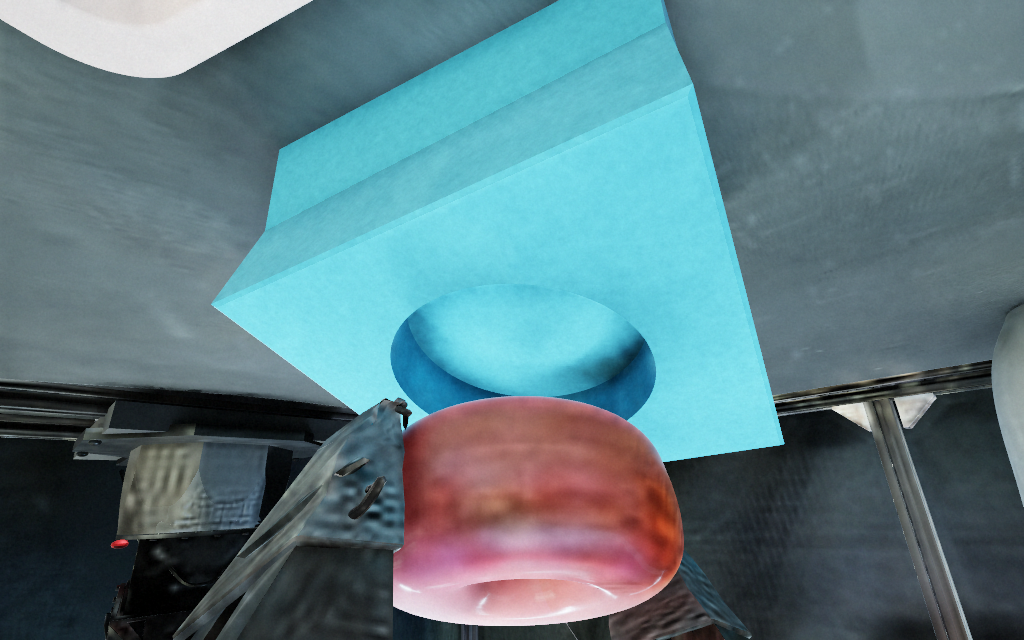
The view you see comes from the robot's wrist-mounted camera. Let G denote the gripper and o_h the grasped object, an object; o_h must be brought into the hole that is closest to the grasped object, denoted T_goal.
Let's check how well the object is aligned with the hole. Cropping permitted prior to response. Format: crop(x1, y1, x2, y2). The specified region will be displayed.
crop(200, 120, 720, 640)
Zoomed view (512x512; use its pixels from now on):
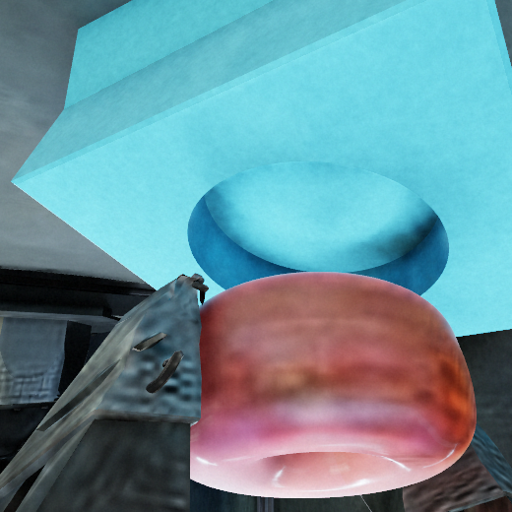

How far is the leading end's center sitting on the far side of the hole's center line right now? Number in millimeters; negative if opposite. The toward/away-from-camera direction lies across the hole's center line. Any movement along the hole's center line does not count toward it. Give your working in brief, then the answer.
Leading end at [312, 332], hole at [315, 256]
Gap along the axis ≈ 20.0 mm
Pushed straight in, it lands at [319, 256]
Its miss has a component of 0.1 px closer to the camera
Scale that way ≈ 2.41 px/mm
Offset = 0.1 / 2.41 = 0.0 mm
Answer: 0.0

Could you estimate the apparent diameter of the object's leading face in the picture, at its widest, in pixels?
244 px

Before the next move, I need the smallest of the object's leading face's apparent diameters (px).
114 px

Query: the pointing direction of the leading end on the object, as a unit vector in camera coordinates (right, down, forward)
[-0.02, -0.74, 0.68]
